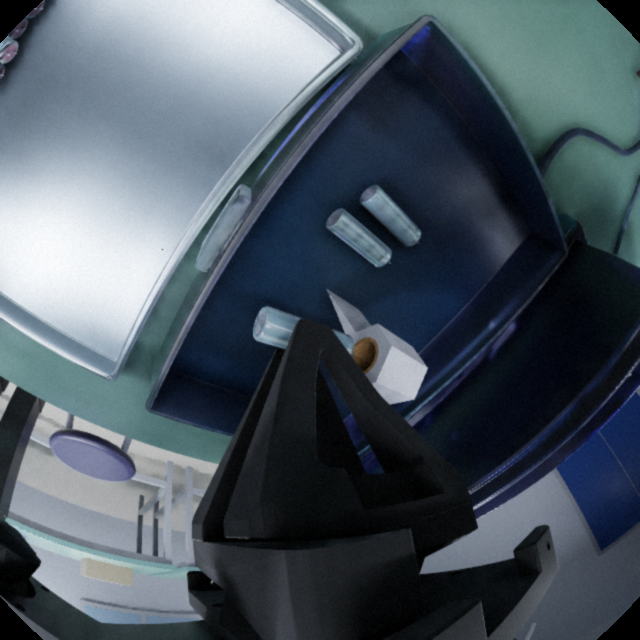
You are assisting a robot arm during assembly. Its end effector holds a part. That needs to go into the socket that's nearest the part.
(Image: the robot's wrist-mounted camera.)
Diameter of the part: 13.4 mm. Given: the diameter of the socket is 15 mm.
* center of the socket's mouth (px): (362, 356)
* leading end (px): (352, 352)
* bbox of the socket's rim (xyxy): [350, 340, 375, 372]
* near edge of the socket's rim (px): (373, 361)
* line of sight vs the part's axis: 53 degrees
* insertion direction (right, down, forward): [0.74, 0.42, 0.53]
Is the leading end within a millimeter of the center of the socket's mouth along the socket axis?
no
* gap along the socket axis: 4 mm
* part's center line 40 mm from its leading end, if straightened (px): (278, 313)
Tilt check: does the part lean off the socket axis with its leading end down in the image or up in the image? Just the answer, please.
up
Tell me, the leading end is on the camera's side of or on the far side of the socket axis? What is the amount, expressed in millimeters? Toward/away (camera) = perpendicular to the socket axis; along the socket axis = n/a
far side, 2 mm
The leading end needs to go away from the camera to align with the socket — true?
no
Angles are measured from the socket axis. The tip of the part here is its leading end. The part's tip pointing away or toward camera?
toward
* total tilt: 9 degrees
